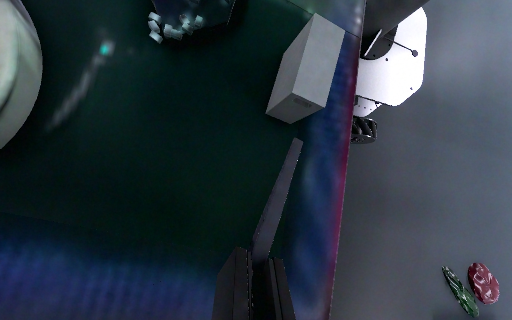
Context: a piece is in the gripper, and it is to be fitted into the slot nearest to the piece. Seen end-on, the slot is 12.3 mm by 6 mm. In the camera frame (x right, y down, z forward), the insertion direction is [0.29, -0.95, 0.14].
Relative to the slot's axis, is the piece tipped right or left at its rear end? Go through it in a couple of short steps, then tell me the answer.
Leading end at (298, 139)
50 mm back along its center line: (271, 215)
If it were straight, that would be at (277, 217)
The difference has a component of 6.5 px left
At about 1.68 px/mm, that's 6.5 / 1.68 = 3.9 mm
Its rear end leans asin(3.9 / 50) = 4° that way, so its leading end points right
Final answer: left
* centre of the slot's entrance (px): (302, 103)
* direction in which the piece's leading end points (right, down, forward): [0.36, -0.93, 0.11]
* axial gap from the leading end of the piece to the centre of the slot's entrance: 22.7 mm
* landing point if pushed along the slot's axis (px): (307, 107)
